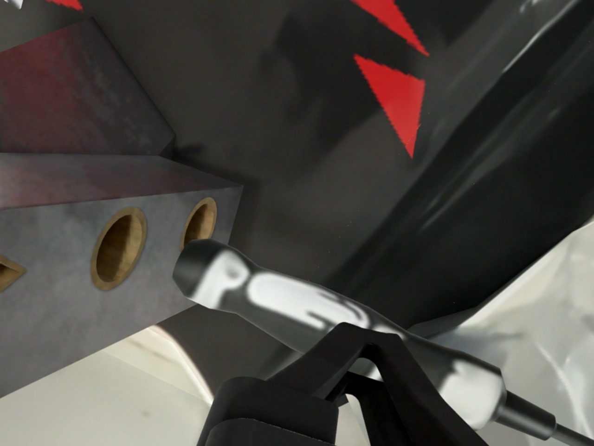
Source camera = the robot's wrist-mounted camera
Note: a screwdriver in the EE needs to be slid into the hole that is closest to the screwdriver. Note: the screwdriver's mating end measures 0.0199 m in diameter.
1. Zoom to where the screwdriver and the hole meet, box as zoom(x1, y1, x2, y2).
zoom(0, 40, 360, 400)
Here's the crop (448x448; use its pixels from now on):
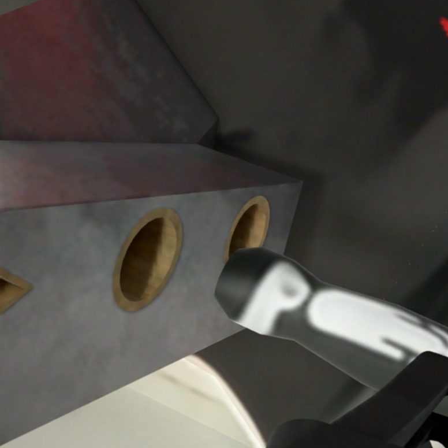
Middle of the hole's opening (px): (149, 259)
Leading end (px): (228, 274)
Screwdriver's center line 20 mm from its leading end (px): (300, 307)
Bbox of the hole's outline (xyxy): [119, 217, 176, 301]
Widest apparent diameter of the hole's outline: 91 px
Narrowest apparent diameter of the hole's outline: 46 px
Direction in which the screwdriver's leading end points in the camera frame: [-0.91, -0.40, 0.11]
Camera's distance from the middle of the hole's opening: 19.2 cm
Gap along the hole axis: 18.4 mm
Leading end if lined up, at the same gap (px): (212, 285)
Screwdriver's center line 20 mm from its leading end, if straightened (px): (298, 302)
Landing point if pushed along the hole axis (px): (166, 249)

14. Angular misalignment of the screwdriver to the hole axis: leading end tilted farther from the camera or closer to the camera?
Closer

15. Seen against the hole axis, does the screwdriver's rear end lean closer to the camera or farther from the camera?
Farther

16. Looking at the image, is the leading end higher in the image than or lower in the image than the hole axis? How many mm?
3.9 mm higher

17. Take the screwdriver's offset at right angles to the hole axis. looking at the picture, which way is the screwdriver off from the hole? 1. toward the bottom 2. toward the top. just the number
2

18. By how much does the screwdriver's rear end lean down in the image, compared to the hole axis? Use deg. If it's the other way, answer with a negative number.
2.9

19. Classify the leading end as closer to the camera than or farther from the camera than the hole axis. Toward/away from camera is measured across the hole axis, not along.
Farther

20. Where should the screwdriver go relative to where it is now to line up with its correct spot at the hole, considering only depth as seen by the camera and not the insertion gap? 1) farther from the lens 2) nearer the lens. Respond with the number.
2
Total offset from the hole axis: 7.1 mm
